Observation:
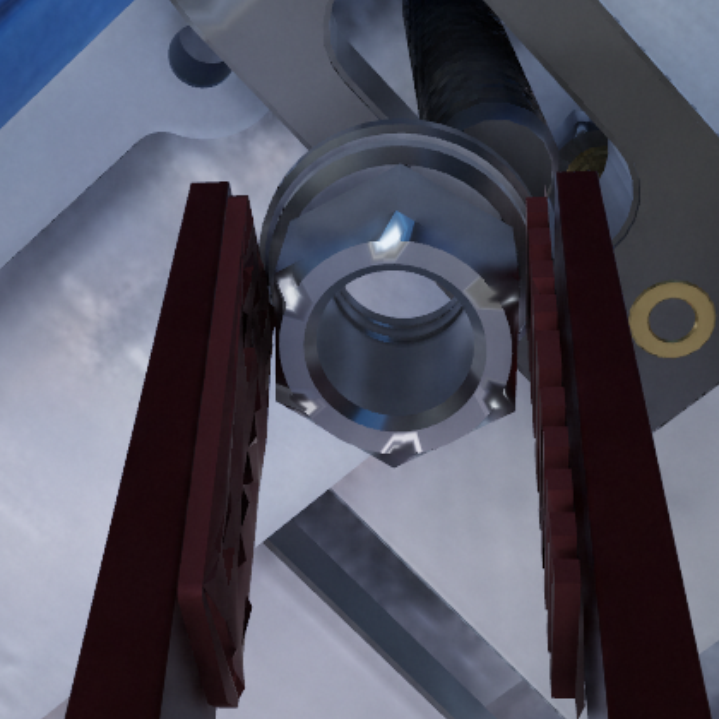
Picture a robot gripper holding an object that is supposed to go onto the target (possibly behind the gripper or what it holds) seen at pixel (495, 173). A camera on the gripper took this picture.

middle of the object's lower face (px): (401, 255)
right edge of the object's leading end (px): (544, 233)
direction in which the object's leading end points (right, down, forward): [0.12, -0.26, 0.96]
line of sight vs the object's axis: 21.0°
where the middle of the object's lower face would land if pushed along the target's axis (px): (401, 246)
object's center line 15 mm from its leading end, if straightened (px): (407, 311)
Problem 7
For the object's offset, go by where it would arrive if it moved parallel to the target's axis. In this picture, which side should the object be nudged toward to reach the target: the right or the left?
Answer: It should be nudged toward the right.
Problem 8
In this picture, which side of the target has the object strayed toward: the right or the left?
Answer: It has strayed toward the left.
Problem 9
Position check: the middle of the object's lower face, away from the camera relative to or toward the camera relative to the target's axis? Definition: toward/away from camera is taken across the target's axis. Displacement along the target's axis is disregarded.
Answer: away
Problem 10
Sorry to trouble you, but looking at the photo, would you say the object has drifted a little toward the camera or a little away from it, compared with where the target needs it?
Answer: away
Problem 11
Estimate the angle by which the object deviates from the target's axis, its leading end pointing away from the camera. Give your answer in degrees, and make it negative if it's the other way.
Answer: 2.1
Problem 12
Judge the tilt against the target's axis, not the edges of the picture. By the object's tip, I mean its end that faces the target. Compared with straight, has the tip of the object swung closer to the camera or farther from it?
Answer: farther
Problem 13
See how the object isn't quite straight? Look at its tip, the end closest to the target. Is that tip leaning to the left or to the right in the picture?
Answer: Right
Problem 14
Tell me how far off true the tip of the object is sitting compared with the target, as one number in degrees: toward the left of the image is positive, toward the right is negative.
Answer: -3.3°
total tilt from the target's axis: 3.9°
